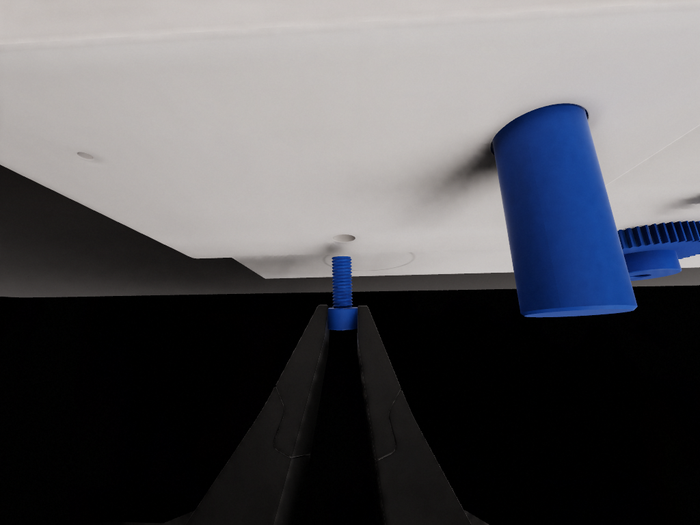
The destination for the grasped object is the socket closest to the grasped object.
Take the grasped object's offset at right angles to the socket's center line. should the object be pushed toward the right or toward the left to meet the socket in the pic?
toward the right
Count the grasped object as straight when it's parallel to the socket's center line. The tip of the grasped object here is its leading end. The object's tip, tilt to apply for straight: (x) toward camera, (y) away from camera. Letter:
y
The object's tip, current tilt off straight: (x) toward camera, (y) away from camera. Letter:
x
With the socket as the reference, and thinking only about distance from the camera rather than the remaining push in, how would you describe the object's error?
Further from the camera than the target
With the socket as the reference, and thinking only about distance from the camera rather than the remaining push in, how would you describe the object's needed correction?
Closer to the camera
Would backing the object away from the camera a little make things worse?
Yes
